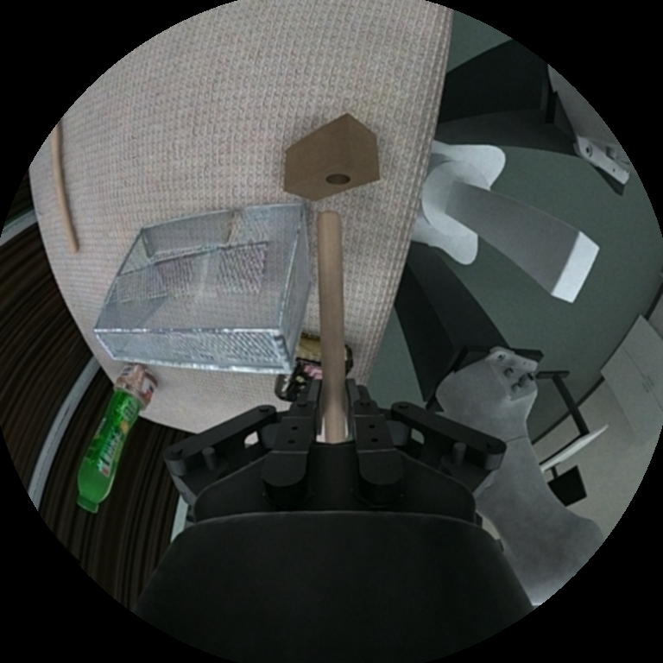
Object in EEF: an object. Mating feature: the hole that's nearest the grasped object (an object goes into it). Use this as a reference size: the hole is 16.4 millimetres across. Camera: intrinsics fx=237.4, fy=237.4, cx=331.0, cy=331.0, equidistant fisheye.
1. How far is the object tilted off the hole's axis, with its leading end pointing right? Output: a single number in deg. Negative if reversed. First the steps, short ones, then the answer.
Leading end at (328, 212)
50 mm back along its center line: (331, 290)
If it were straight, that would be at (328, 290)
The difference has a component of 2.2 px right
At about 1.65 px/mm, that's 2.2 / 1.65 = 1.3 mm
Its tail end leans asin(1.3 / 50) = 1° that way, so its leading end points left
Final answer: -1

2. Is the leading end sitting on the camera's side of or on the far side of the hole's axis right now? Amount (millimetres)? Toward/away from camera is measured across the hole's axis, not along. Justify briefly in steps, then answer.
Leading end at (328, 212), hole at (338, 179)
Gap along the axis ≈ 26.4 mm
Pushed straight in, it lands at (328, 176)
Its miss has a component of 3.1 px towards the camera
Scale that way ≈ 0.68 px/mm
Offset = 3.1 / 0.68 = 4.6 mm
Final answer: 4.6 mm to the camera's side

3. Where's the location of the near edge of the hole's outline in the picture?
(338, 173)

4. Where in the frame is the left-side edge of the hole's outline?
(325, 179)

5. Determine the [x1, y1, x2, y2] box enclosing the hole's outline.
[325, 173, 350, 184]

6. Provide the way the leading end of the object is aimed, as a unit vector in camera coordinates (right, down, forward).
[-0.03, -0.99, -0.14]
